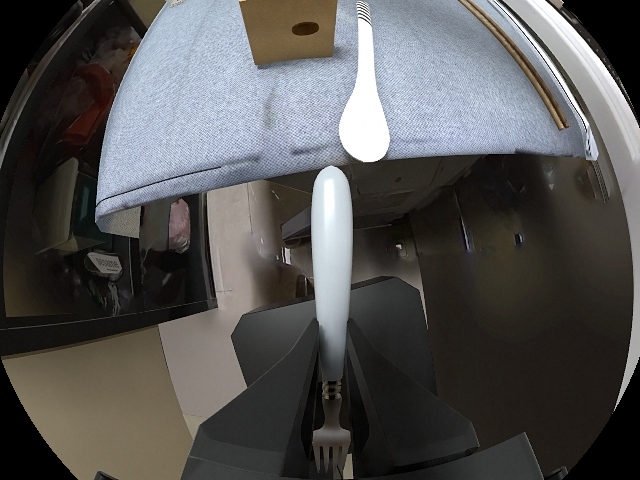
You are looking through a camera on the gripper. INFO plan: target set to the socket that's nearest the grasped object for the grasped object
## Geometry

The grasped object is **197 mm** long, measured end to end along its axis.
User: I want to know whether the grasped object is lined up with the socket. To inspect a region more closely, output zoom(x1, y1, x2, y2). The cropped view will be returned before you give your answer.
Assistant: zoom(100, 0, 480, 380)
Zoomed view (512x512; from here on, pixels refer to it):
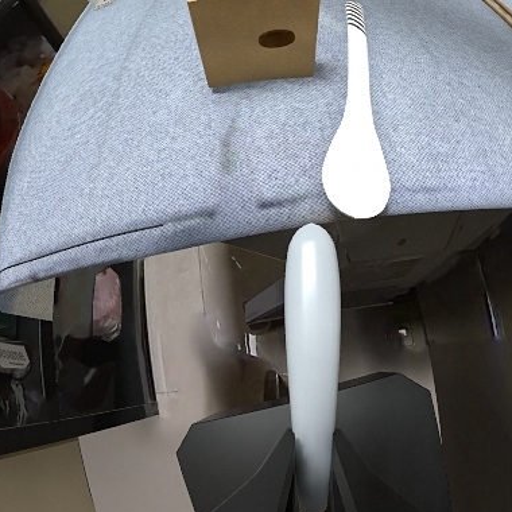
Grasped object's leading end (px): (311, 223)
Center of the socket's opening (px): (276, 38)
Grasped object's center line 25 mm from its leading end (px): (312, 301)
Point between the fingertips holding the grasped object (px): (313, 440)
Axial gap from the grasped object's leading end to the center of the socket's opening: 96.9 mm
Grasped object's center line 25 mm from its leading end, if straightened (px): (323, 299)
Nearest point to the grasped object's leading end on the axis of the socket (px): (308, 210)
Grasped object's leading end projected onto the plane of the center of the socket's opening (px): (280, 53)

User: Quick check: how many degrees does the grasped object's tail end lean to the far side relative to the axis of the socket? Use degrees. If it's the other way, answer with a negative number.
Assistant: 10

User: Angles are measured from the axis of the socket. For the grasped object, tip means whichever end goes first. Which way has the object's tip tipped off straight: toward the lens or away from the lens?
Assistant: Toward the lens, by 10°.

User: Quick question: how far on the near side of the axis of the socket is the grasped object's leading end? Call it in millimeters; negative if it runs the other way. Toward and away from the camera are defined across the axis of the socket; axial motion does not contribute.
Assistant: -9.1

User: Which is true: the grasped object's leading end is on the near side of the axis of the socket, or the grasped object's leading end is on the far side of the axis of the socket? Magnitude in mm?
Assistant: 9.1 mm to the far side

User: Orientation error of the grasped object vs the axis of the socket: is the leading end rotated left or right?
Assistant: Right

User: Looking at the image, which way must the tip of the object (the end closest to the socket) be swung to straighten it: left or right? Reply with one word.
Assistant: left
